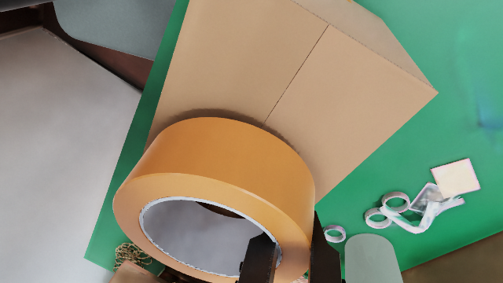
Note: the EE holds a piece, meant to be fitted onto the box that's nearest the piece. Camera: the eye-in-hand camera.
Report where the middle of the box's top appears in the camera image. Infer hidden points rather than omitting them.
(229, 174)

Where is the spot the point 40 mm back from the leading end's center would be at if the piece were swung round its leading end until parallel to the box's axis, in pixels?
(208, 236)

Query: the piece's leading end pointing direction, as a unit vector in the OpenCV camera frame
[0.21, -0.65, 0.73]

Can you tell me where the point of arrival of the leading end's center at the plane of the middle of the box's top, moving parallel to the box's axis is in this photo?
(232, 176)

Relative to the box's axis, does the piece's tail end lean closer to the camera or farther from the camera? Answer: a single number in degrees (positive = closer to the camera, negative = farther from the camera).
-5

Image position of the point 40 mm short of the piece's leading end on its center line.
(210, 239)

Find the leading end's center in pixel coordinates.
(229, 184)

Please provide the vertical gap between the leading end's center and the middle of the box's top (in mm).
8.4 mm

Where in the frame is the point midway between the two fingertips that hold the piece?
(297, 209)

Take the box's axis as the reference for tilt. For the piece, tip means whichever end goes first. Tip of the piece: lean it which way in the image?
Right

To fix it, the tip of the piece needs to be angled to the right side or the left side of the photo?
It needs to be angled to the right side.
